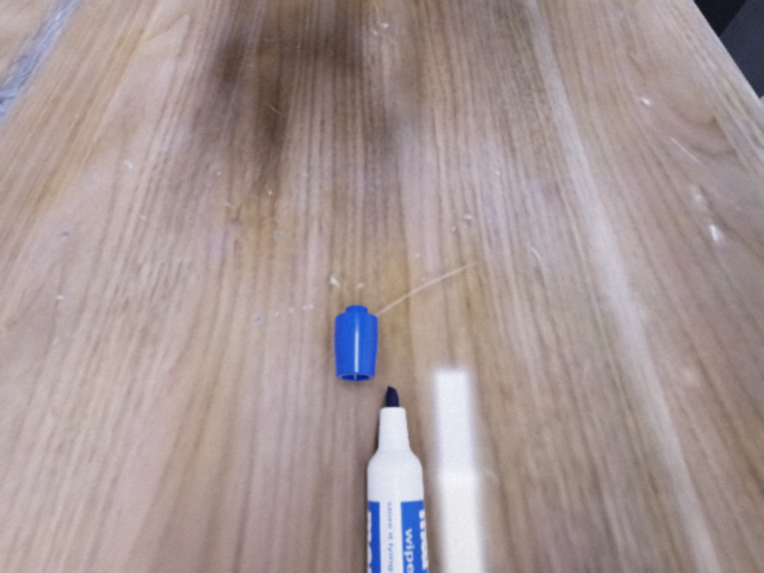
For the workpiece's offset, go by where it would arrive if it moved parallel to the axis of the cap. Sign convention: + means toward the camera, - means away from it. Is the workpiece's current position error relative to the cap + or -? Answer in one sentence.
The error is +.
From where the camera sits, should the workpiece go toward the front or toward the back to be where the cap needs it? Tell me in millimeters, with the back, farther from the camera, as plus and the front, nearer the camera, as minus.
+4.6 mm
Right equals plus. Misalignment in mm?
13.1 mm
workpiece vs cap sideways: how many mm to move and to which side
13.1 mm, left
